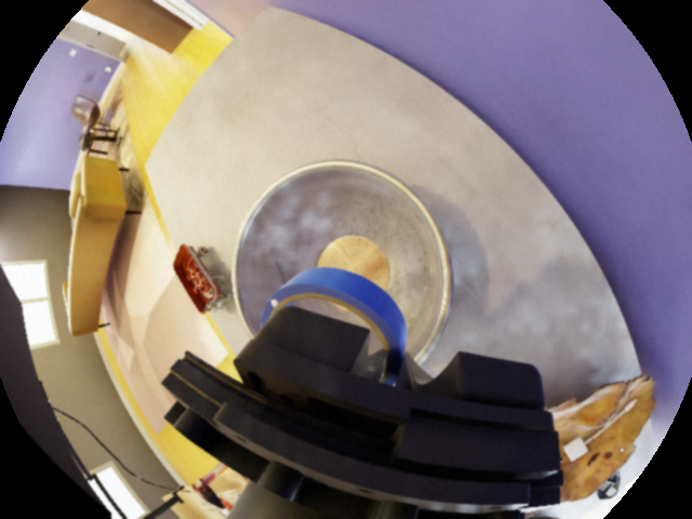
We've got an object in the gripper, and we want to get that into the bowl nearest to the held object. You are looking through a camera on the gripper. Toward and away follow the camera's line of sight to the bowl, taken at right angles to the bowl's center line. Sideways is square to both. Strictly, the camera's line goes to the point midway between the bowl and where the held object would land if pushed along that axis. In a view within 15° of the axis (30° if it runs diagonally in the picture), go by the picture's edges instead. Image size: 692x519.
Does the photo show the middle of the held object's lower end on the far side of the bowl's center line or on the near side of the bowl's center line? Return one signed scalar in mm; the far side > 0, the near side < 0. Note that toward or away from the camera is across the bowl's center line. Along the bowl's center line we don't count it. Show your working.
Leading end at (337, 331), bowl at (323, 283)
Gap along the axis ≈ 23.6 mm
Pushed straight in, it lands at (348, 322)
Its miss has a component of 3.7 px to the near side
Scale that way ≈ 1.17 px/mm
Offset = 3.7 / 1.17 = 3.2 mm
So: -3.2

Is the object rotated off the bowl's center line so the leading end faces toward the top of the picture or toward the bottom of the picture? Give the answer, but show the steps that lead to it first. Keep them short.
Leading end at (337, 331)
10 mm back along its center line: (332, 339)
If it were straight, that would be at (332, 335)
The difference has a component of 3.8 px toward the bottom of the picture
At about 1.5 px/mm, that's 3.8 / 1.5 = 2.5 mm
Its rear end leans asin(2.5 / 10) = 14° that way, so its leading end points toward the top of the picture
So: Up

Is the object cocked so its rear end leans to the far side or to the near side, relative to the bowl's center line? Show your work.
Leading end at (337, 331)
10 mm back along its center line: (332, 339)
If it were straight, that would be at (332, 335)
The difference has a component of 2.1 px to the far side
At about 1.33 px/mm, that's 2.1 / 1.33 = 1.6 mm
Its rear end leans asin(1.6 / 10) = 9° that way, so its leading end points to the near side
So: Far side

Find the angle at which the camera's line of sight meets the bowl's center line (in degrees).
26

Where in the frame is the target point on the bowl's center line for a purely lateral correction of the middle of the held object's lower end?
(309, 287)
